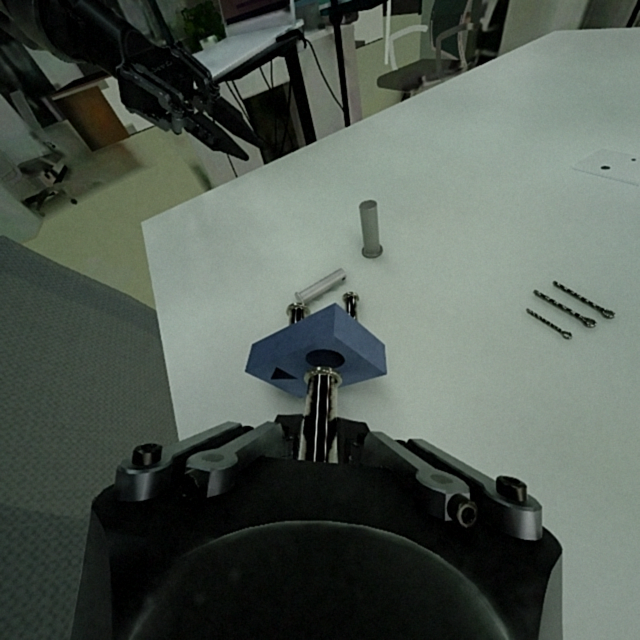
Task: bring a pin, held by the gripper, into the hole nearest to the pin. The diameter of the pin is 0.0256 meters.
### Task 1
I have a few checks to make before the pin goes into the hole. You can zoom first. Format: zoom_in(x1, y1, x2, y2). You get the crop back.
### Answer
zoom_in(250, 290, 450, 490)
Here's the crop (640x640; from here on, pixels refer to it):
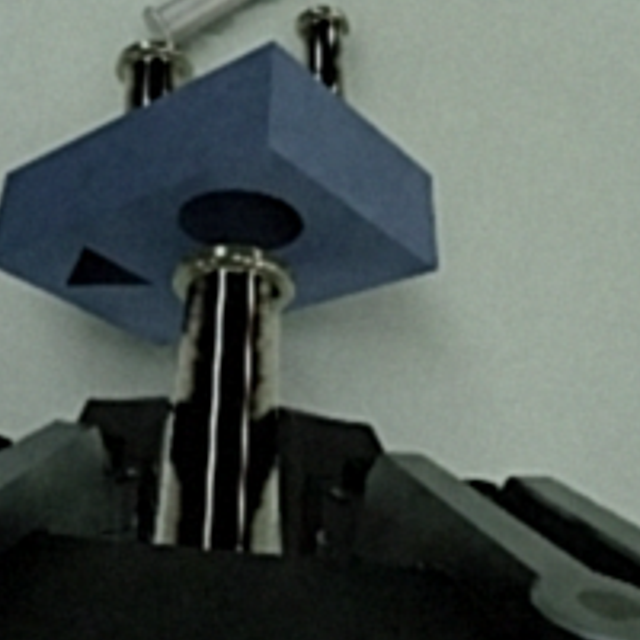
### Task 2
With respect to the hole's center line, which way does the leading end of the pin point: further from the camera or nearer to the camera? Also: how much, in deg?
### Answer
5° further
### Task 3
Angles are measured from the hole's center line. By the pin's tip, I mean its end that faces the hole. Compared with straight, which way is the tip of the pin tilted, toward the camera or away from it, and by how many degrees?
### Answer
Away from the camera, 5°
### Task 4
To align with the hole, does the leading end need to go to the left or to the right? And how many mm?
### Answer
0.2 mm right
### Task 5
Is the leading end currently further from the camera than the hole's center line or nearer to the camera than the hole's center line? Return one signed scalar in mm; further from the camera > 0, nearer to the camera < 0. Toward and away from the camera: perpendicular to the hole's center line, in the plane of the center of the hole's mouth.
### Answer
6.1
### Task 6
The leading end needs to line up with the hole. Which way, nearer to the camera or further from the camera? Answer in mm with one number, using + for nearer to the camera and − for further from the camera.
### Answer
6.1
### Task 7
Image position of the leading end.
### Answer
(234, 275)
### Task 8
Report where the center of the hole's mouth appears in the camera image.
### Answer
(239, 223)
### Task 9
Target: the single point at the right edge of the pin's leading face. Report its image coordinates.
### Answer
(294, 279)
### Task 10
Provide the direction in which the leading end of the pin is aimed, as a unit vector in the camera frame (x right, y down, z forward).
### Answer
[0.07, -0.74, 0.67]
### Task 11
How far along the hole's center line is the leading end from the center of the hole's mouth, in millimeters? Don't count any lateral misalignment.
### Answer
9.2 mm
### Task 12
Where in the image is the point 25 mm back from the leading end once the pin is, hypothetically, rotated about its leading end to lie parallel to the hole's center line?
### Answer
(226, 391)
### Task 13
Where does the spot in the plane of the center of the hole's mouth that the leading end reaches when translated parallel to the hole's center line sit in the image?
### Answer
(237, 236)
